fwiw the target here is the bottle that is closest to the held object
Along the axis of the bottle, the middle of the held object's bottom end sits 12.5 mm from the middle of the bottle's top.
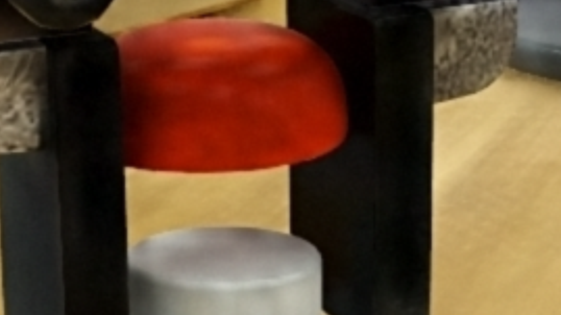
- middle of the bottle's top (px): (221, 252)
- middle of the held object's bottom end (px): (210, 137)
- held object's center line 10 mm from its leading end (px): (208, 47)
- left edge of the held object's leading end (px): (73, 140)
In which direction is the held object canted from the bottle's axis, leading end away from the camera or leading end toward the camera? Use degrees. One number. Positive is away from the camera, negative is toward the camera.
1
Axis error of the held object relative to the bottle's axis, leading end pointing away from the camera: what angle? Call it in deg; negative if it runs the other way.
1
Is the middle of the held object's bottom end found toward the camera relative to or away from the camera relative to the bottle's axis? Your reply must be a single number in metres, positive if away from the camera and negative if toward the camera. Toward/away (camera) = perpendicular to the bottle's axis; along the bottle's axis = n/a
0.0020
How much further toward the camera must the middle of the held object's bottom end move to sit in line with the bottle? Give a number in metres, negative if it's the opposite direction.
0.0020
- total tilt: 1°
